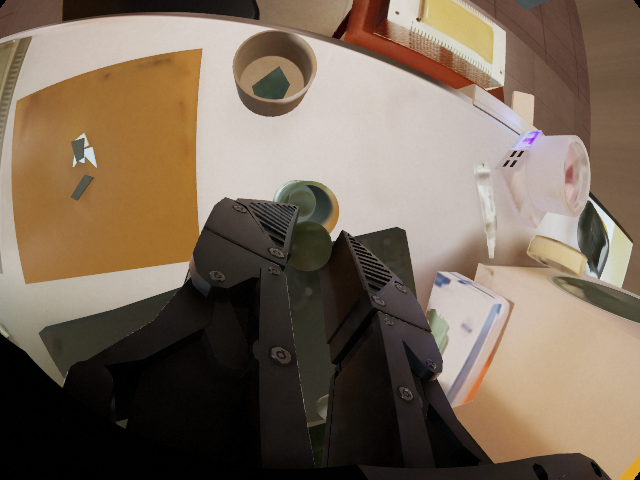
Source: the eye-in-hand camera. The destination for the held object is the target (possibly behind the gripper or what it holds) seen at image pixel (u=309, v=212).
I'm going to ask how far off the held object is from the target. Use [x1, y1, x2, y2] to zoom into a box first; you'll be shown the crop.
[230, 130, 420, 320]
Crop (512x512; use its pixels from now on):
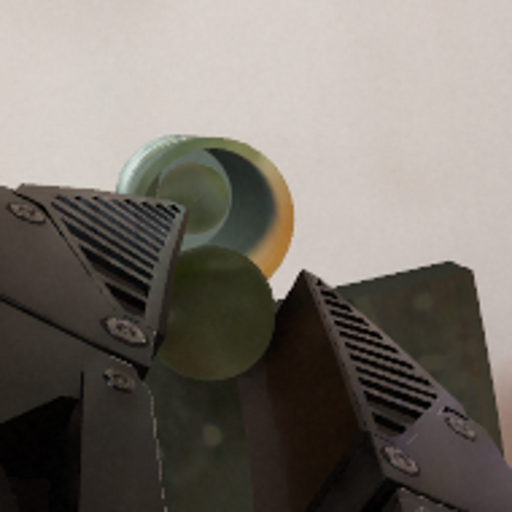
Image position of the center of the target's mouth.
(213, 221)
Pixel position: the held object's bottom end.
(210, 309)
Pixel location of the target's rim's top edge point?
(213, 147)
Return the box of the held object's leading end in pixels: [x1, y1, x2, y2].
[147, 245, 274, 369]
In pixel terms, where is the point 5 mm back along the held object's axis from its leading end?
(208, 315)
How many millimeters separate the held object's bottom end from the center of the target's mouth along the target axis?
Unclear from nearly end-on: probably 9 to 26 mm. A side view would settle it.
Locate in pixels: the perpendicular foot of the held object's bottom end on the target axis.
(231, 234)
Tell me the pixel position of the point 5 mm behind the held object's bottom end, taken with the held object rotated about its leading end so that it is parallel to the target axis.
(215, 315)
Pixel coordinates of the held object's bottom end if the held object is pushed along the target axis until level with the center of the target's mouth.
(195, 288)
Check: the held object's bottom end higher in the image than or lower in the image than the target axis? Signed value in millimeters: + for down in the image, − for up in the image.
+15
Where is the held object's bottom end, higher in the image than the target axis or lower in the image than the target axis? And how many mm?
lower, 15 mm
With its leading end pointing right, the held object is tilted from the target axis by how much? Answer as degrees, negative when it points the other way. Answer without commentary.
+15.6
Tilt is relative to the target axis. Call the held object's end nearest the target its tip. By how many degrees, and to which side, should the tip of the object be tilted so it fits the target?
15.6° to the left
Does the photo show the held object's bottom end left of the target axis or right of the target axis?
left
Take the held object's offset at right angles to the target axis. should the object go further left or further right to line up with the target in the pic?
further right
